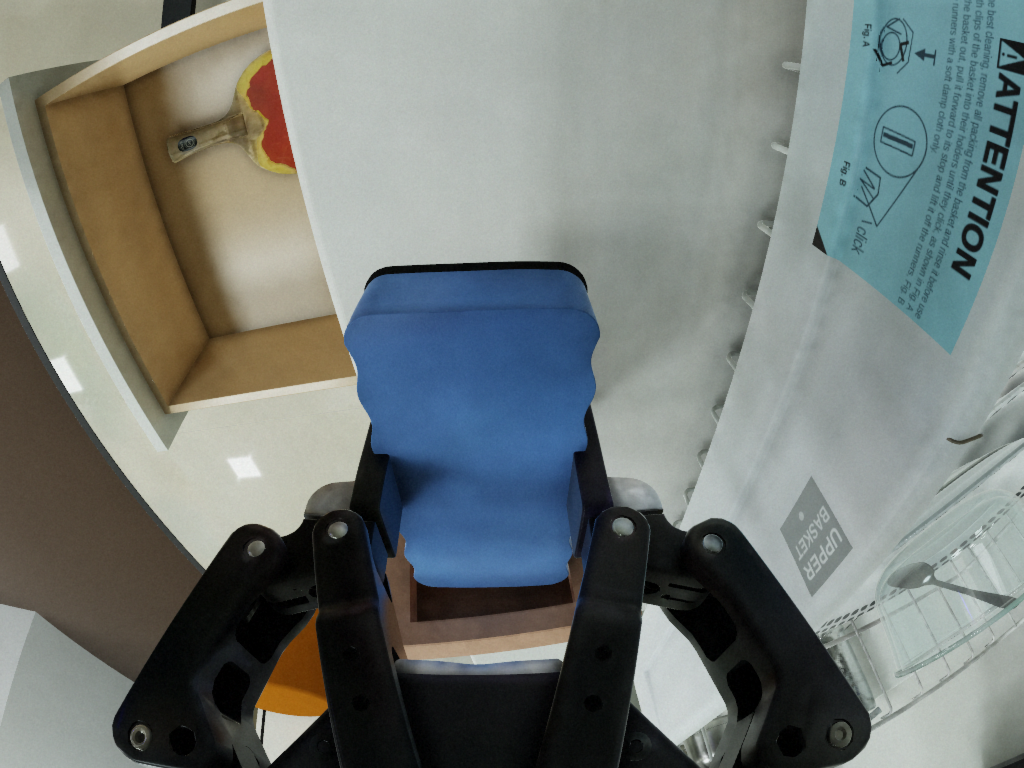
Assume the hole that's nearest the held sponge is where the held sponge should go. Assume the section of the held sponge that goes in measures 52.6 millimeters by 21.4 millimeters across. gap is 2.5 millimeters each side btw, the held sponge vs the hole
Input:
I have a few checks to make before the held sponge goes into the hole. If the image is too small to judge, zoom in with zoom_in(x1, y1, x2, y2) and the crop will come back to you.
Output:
zoom_in(240, 198, 810, 768)
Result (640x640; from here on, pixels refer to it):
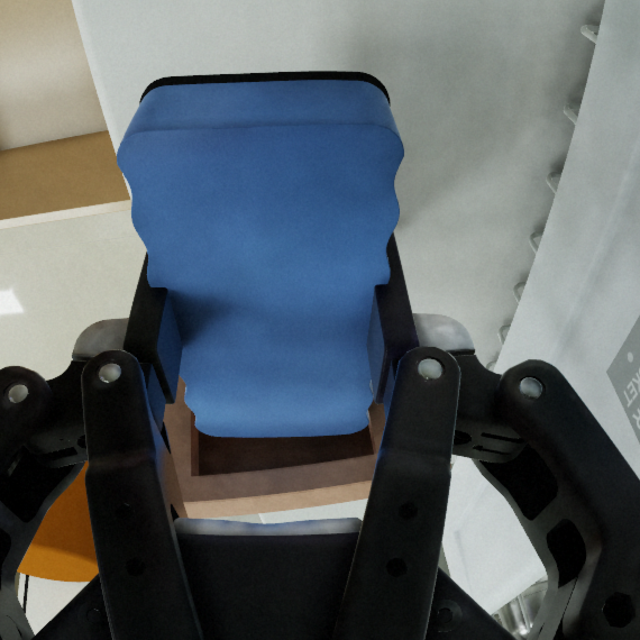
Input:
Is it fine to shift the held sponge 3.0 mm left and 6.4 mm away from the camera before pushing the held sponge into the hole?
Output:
No. That move goes the wrong way. Tilt the held sponge's rear end 4° left, pivoting on its leading end. Turn it 5° counterclockwise, as seen from its rear end. Move the held sponge 3.0 mm left and 6.4 mm toward the camera. Then guide it straight in.
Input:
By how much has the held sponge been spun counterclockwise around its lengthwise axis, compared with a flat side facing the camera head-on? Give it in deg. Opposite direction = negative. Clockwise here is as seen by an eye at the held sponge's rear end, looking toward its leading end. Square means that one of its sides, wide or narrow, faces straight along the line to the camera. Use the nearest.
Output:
-4
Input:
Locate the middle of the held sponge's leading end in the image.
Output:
(283, 408)
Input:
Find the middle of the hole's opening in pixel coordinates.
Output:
(279, 430)
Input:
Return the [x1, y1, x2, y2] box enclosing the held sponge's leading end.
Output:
[209, 378, 359, 438]
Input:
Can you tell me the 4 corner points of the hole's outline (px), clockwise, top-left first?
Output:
(190, 406), (363, 383), (378, 453), (190, 477)
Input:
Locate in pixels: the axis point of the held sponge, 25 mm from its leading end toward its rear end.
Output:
(279, 363)
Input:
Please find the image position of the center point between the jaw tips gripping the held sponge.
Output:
(272, 253)
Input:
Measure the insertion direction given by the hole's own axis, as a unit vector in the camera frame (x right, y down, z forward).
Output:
[0.09, 0.78, 0.62]
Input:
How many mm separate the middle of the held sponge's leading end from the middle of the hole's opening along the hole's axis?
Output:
2.2 mm
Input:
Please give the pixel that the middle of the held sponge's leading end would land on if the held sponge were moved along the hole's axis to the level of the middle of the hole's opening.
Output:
(284, 412)
